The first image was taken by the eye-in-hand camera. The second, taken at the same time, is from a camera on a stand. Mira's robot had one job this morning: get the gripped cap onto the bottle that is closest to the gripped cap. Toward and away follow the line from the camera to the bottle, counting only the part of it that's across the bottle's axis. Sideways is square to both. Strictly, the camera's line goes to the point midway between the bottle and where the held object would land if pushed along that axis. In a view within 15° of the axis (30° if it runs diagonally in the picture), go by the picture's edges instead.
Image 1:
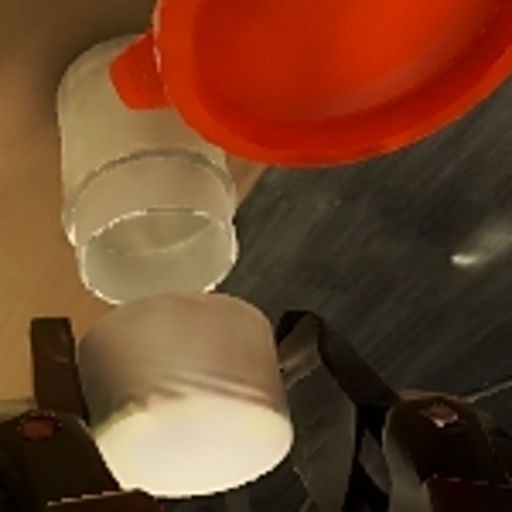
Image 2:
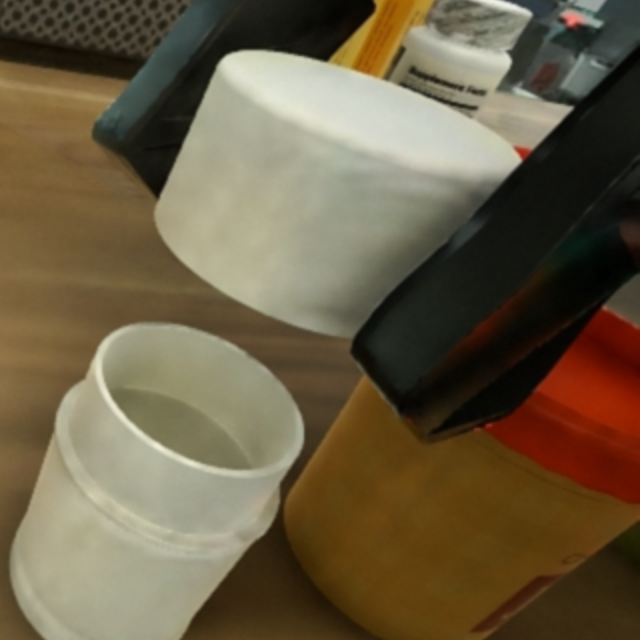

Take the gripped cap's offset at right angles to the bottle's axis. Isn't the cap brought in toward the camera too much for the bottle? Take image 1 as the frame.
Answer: Yes

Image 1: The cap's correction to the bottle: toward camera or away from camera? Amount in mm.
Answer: Away from camera, 3.2 mm.
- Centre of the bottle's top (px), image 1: [157, 261]
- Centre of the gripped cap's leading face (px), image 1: [173, 349]
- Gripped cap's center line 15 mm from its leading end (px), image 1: [186, 427]
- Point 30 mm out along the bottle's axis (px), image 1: [178, 399]
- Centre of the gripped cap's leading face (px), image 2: [283, 253]
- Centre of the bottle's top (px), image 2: [198, 389]
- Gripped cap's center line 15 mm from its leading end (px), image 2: [344, 141]
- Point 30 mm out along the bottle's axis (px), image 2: [298, 200]
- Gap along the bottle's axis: 22.1 mm
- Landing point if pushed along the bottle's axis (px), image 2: [213, 383]
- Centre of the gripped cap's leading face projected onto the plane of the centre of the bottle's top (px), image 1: [158, 250]

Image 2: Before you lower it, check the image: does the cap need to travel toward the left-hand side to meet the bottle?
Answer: Yes

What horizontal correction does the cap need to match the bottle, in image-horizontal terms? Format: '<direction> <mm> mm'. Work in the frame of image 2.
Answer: left 1.4 mm
